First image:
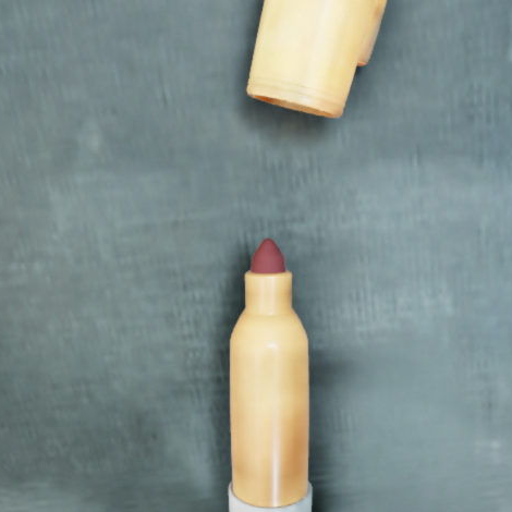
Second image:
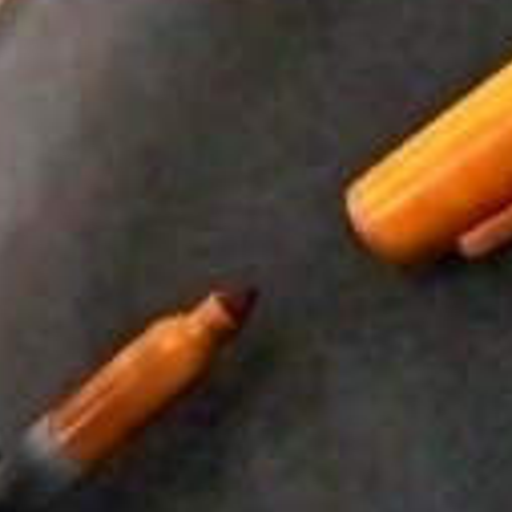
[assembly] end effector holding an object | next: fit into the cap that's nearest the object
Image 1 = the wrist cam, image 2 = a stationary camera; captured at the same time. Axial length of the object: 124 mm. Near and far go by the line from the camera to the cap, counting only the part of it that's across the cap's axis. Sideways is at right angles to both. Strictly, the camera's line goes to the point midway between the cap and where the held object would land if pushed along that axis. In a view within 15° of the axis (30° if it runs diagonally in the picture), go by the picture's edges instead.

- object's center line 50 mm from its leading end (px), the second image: (23, 487)
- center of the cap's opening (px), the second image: (382, 228)
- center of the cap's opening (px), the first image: (293, 106)
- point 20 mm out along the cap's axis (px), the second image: (265, 310)
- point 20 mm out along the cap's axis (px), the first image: (258, 250)
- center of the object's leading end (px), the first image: (268, 237)
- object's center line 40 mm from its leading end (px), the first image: (270, 505)
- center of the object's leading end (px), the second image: (255, 287)
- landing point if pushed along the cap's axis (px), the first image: (301, 105)
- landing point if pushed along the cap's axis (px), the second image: (356, 214)

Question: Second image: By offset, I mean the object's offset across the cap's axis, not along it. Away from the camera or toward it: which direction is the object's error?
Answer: Toward the camera.

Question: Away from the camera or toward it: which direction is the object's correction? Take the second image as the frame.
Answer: Away from the camera.

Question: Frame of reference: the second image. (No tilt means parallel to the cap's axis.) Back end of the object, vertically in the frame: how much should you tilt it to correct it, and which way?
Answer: 5°, up

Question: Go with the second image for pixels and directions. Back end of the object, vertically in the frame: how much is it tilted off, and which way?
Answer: 5°, down

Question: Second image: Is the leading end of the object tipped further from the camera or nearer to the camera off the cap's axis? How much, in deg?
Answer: further, 14°

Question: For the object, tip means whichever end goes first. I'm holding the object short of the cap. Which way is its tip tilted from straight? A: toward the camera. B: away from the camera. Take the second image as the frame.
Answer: B
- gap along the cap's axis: 17 mm

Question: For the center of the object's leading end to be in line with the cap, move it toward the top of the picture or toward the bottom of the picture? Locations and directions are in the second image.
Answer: down

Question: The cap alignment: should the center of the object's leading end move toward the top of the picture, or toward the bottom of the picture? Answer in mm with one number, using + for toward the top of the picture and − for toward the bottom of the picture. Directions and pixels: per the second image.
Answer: -3
